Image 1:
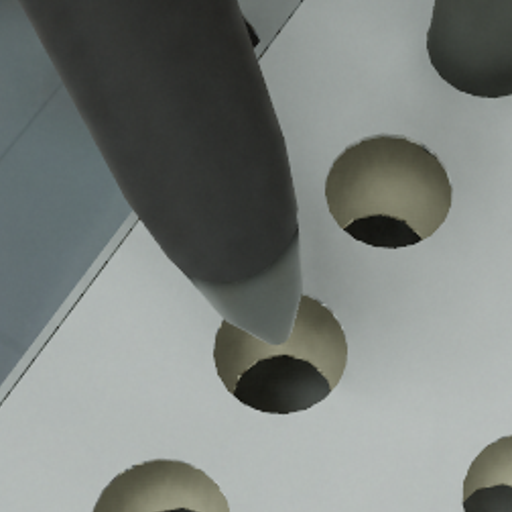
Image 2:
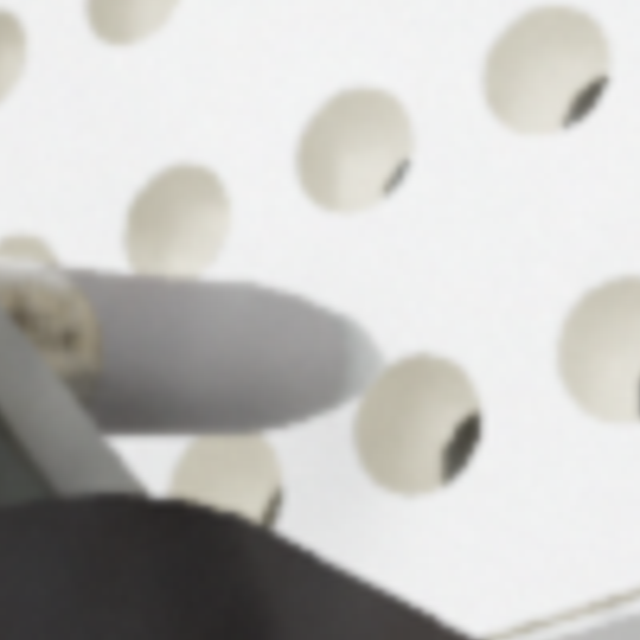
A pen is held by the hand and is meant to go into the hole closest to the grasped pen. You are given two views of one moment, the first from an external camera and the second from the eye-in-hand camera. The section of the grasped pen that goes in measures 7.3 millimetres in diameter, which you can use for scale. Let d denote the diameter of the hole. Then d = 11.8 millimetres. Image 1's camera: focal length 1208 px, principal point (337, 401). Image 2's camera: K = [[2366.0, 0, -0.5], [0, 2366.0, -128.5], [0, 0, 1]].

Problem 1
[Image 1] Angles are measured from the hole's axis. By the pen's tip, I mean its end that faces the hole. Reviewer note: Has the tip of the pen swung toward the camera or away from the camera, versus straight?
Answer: The tip has swung 9° toward the camera.

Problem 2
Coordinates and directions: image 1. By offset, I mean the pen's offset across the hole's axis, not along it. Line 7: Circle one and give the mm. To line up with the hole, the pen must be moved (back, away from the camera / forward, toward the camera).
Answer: Back, away from the camera, 2.9 mm

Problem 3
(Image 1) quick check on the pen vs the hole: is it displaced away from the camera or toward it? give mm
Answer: toward the camera, 2.9 mm

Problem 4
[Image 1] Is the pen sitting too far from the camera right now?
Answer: No

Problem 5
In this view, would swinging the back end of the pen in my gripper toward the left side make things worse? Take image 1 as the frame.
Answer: Yes

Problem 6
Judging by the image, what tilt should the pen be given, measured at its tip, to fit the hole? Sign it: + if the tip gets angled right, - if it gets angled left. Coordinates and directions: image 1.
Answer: -11°
